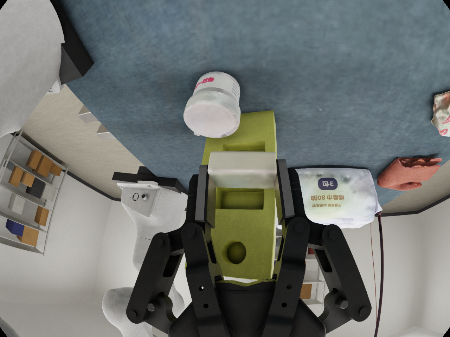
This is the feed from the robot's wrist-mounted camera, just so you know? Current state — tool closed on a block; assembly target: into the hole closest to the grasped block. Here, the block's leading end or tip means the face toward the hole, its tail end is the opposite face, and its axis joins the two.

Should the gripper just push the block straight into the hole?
Not yet. Tilt the block's tail end 9° left, pivoting on its leading end. Move the block 15.4 mm left. Then guide it straight in.
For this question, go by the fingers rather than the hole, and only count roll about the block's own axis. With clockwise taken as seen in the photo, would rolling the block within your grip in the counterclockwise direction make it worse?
No
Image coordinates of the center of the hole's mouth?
(239, 197)
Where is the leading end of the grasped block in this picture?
(244, 178)
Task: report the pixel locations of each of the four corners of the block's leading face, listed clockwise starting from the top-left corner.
(218, 168), (273, 169), (273, 189), (215, 187)
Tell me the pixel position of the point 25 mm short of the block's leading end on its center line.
(241, 161)
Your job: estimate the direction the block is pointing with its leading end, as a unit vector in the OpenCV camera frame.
[0.16, 0.47, 0.87]
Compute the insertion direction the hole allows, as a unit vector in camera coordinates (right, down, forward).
[0.31, 0.45, 0.84]
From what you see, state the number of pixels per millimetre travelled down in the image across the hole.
1.0
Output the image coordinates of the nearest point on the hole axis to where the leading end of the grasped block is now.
(224, 179)
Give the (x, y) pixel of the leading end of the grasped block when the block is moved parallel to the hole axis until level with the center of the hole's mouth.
(255, 197)
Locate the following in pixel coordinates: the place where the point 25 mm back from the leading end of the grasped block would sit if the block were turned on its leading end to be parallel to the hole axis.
(235, 162)
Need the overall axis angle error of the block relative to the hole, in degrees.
9°
